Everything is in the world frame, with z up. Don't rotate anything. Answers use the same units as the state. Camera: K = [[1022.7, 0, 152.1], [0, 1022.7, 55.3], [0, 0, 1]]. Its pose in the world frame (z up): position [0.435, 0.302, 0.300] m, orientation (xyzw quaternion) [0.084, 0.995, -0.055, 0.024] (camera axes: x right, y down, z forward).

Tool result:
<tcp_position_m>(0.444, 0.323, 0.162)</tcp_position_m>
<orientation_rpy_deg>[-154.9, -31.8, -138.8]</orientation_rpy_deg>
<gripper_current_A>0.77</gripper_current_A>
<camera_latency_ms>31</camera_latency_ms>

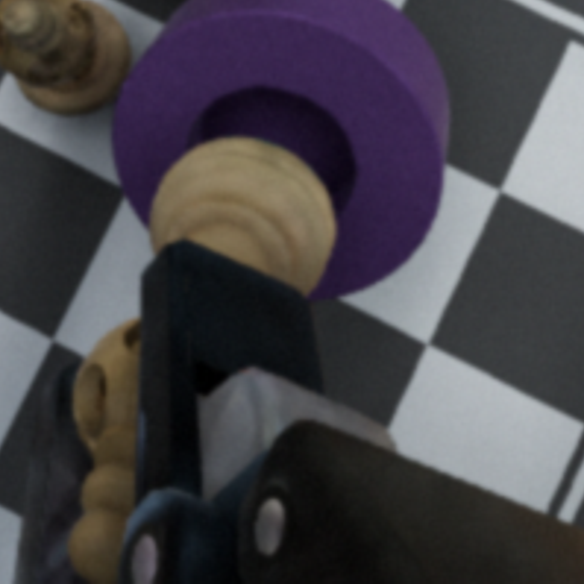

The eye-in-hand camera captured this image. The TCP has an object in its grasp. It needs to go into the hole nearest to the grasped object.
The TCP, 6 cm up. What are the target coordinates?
(0.444, 0.323, 0.222)

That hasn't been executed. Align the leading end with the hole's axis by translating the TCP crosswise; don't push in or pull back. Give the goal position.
(0.445, 0.326, 0.160)
